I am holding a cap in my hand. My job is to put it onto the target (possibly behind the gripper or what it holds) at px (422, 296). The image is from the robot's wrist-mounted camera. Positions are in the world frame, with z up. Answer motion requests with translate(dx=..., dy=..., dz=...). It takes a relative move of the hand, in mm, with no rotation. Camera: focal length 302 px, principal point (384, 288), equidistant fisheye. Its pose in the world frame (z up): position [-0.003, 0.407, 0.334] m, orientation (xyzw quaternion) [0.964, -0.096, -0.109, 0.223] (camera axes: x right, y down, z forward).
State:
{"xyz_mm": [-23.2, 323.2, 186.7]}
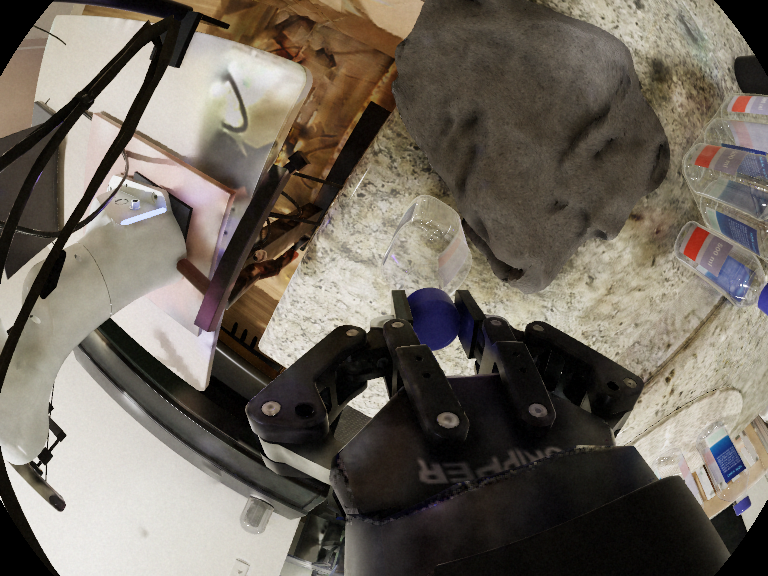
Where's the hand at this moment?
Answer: [-23.2, 323.2, 186.7]

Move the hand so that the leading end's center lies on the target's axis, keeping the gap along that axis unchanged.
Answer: translate(dx=-2.9, dy=3.5, dz=0.0)
